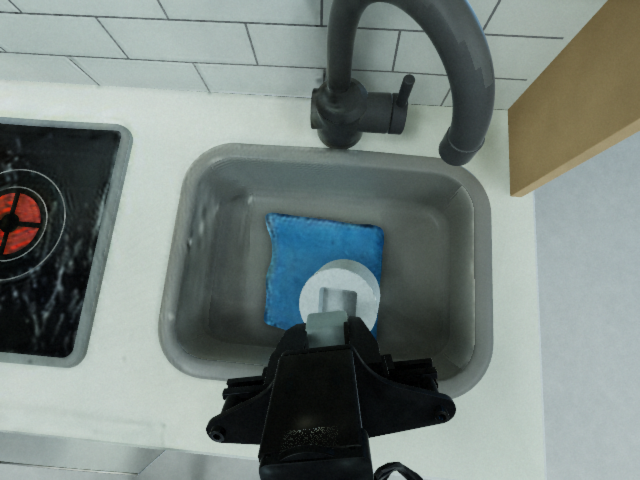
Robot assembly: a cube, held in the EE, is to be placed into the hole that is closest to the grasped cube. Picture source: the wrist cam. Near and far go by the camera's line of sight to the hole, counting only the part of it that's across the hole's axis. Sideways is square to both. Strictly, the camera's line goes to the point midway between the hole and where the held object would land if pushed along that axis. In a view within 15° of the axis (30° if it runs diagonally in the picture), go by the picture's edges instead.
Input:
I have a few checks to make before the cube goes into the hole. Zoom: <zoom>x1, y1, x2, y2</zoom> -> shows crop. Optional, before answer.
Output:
<zoom>290, 250, 400, 360</zoom>
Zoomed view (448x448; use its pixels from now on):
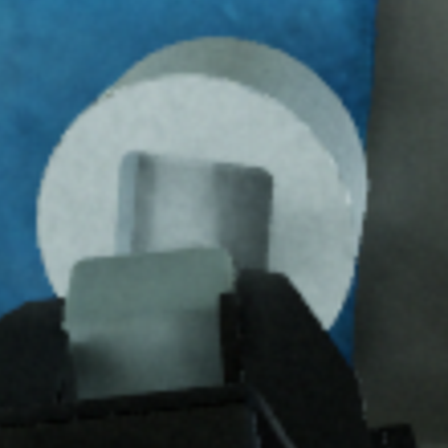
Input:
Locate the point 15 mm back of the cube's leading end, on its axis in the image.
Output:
(157, 369)
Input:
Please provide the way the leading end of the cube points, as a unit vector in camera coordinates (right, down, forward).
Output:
[0.04, -0.18, 0.98]
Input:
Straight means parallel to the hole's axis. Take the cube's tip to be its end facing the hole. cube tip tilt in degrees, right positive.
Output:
-11
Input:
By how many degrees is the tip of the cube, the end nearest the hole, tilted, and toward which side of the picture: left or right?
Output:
11° to the left
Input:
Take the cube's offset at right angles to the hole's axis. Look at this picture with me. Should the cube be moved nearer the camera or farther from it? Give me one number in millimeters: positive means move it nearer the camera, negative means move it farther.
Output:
+3.2 mm
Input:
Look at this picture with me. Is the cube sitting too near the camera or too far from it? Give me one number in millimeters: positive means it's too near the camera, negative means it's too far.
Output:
-3.2 mm
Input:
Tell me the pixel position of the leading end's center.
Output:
(158, 322)
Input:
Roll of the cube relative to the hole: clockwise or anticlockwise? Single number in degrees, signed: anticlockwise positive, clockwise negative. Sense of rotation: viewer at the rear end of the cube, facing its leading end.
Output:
10
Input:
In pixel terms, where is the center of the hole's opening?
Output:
(191, 233)
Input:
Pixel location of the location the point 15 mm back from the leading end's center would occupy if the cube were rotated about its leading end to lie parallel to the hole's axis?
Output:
(136, 363)
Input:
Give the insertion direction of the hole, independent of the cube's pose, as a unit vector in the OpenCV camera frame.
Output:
[0.23, -0.13, 0.96]
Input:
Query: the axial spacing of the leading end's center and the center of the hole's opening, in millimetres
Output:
30.3 mm
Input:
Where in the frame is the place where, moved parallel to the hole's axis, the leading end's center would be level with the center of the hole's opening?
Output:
(193, 254)
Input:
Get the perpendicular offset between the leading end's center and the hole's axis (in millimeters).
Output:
3.8 mm
